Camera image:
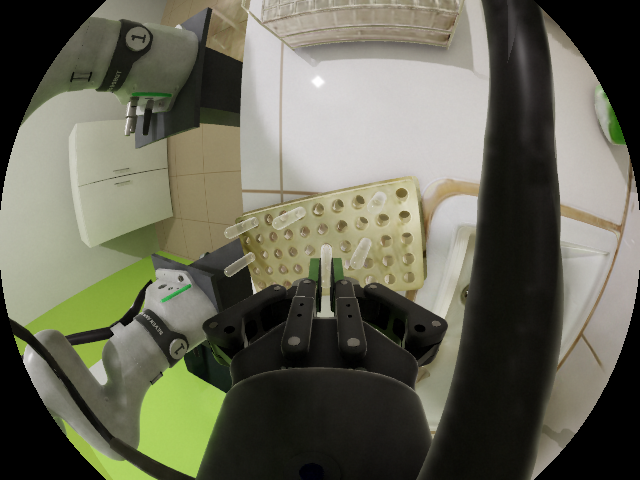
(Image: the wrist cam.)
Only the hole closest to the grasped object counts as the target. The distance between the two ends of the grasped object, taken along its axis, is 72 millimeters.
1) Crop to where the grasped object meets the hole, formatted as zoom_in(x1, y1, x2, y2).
zoom_in(270, 200, 370, 300)
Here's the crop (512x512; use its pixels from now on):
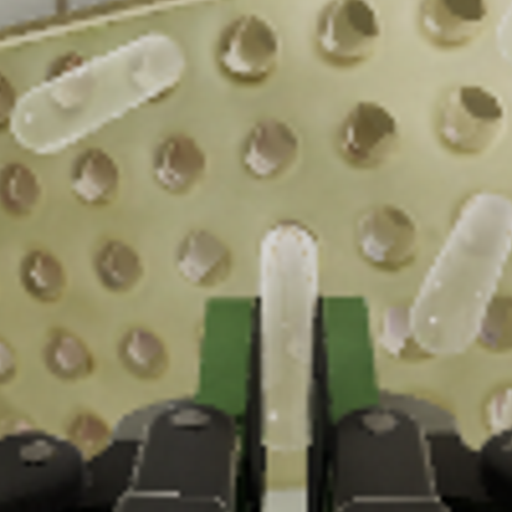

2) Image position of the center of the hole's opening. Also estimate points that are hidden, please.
(291, 246)

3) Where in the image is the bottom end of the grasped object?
(288, 251)

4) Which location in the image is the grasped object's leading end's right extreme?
(316, 251)

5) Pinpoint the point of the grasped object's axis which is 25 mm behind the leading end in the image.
(287, 302)

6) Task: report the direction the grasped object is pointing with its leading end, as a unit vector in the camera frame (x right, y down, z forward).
[0.03, -0.34, 0.94]

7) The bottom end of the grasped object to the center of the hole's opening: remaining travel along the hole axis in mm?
2.7 mm

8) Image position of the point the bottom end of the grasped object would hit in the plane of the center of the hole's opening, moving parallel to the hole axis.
(292, 246)

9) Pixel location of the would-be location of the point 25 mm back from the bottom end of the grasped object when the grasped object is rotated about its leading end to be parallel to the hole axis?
(246, 299)

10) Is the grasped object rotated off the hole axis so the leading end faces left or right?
left
